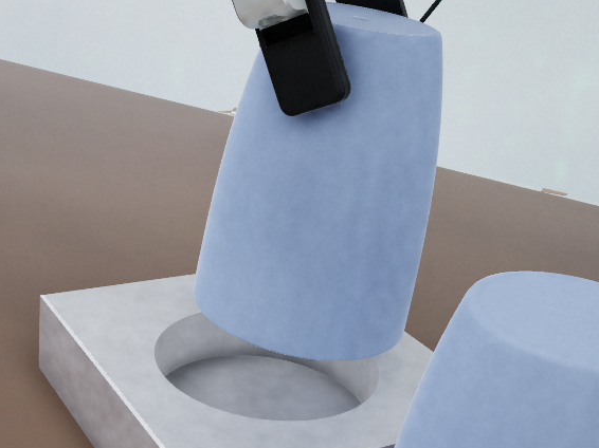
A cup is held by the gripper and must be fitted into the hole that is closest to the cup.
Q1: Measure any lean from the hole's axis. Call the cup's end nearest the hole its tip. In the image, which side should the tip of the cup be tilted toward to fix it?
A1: Right
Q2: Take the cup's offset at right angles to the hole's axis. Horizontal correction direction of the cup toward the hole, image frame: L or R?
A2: L
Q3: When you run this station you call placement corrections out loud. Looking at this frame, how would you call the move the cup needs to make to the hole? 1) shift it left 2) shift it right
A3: 1
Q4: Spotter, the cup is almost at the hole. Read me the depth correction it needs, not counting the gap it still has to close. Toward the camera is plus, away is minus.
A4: +12.0 mm
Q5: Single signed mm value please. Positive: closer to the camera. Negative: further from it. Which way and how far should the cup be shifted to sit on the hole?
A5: 12.0
